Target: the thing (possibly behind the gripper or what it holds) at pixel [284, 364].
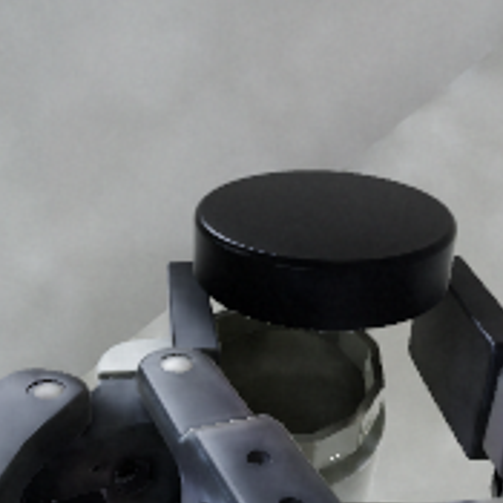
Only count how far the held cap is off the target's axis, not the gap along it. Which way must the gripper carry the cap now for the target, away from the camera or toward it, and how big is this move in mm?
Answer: Toward the camera, 4 mm.
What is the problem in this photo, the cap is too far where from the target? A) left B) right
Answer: B
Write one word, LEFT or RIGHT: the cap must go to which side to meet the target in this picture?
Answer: LEFT
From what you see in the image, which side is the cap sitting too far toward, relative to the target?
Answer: The right
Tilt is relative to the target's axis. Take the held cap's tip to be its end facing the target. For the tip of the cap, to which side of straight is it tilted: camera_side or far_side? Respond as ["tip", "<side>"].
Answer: ["tip", "camera_side"]
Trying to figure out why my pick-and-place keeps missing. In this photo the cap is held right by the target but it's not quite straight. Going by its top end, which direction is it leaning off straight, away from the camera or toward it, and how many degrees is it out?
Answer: Away from the camera, 18°
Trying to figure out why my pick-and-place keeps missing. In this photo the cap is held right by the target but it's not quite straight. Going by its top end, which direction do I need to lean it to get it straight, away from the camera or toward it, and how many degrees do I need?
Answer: Toward the camera, 18°
